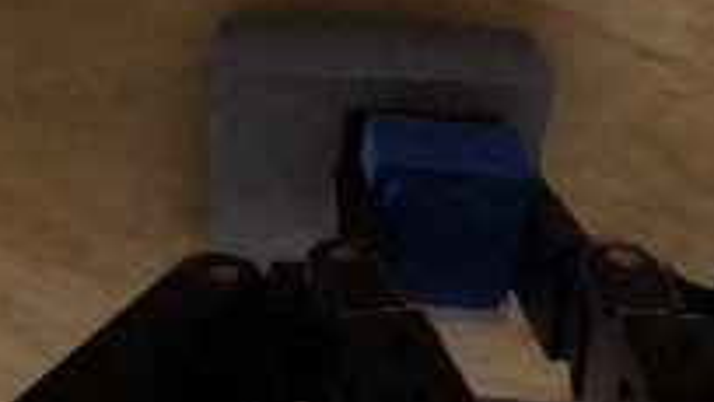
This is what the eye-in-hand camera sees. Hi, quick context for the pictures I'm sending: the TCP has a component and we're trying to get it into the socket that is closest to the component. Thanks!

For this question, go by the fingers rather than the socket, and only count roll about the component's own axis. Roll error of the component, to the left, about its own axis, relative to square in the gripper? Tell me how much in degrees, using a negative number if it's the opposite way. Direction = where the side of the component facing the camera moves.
-6
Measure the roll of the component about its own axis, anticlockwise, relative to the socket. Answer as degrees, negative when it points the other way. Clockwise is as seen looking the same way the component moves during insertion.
-4
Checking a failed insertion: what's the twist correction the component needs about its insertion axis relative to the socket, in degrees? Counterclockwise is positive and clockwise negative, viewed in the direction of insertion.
4°
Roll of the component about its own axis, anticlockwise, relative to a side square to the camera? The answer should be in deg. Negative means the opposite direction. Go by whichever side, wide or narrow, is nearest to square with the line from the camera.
-22
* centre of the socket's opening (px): (415, 177)
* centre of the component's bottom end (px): (428, 182)
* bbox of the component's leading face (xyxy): [346, 112, 516, 248]
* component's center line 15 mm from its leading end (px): (439, 225)
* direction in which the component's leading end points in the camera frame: [0.01, -0.41, 0.91]
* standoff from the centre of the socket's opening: 5.9 mm
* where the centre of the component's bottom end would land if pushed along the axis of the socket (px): (425, 167)
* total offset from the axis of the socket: 3.5 mm
